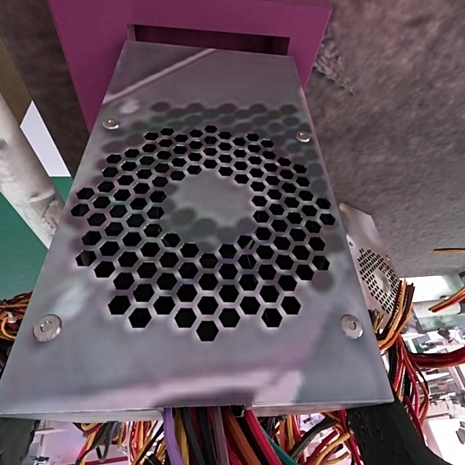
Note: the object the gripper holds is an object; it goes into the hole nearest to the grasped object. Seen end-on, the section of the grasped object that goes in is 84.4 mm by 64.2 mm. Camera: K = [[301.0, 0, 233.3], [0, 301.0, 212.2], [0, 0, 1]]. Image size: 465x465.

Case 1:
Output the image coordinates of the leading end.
(209,104)

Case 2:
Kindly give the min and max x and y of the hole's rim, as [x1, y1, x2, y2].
[125, 23, 291, 134]

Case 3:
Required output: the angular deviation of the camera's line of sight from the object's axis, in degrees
34 degrees

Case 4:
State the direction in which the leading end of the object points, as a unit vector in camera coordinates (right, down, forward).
[-0.04, -0.81, 0.59]

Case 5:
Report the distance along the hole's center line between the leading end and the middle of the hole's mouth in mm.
11 mm

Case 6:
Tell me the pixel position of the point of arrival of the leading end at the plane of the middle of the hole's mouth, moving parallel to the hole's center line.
(207,93)

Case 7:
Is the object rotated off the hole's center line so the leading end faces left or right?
Right

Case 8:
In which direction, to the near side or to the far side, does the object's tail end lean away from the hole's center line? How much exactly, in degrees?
0 degrees

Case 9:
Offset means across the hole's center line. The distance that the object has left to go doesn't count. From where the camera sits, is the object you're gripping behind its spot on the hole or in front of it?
Behind

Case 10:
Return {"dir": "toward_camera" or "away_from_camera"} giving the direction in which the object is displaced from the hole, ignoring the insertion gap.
{"dir": "away_from_camera"}
